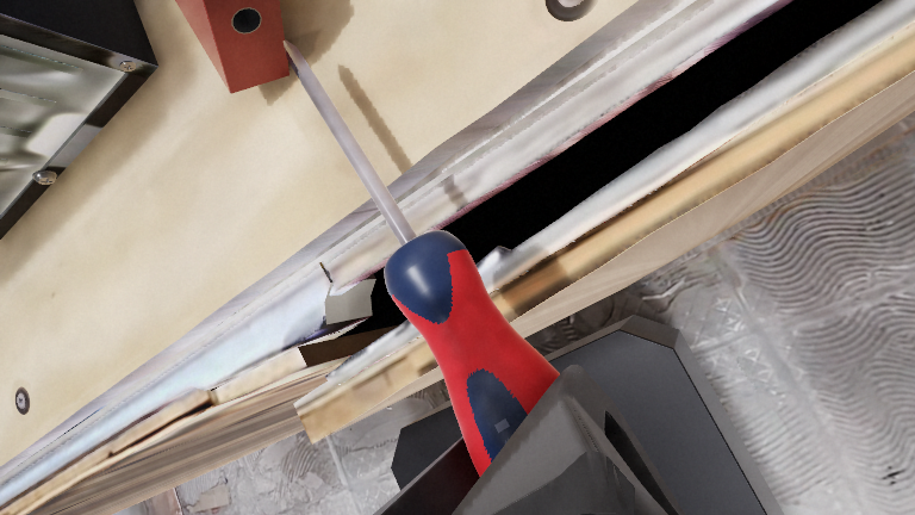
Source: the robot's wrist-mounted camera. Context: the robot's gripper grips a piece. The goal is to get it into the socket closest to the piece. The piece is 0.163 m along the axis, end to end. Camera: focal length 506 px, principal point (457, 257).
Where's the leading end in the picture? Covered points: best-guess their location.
(284, 41)
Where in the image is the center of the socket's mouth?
(246, 20)
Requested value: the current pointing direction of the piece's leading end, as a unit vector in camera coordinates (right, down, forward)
[-0.53, -0.81, 0.25]
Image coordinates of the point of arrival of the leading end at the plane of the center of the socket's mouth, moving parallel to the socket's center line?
(270, 19)
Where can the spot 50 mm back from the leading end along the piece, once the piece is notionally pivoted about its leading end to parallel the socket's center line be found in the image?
(372, 175)
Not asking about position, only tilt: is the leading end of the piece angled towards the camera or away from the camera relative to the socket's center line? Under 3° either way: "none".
none
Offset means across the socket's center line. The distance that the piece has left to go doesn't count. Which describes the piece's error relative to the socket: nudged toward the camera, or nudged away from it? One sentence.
It's nudged away from the camera.
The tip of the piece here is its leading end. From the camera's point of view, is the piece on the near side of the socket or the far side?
The far side.
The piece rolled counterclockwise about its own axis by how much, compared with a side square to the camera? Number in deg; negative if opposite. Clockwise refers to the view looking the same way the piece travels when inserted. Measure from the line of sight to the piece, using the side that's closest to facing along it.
-22
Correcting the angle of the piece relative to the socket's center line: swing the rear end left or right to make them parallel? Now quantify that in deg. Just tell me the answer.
right, 1°
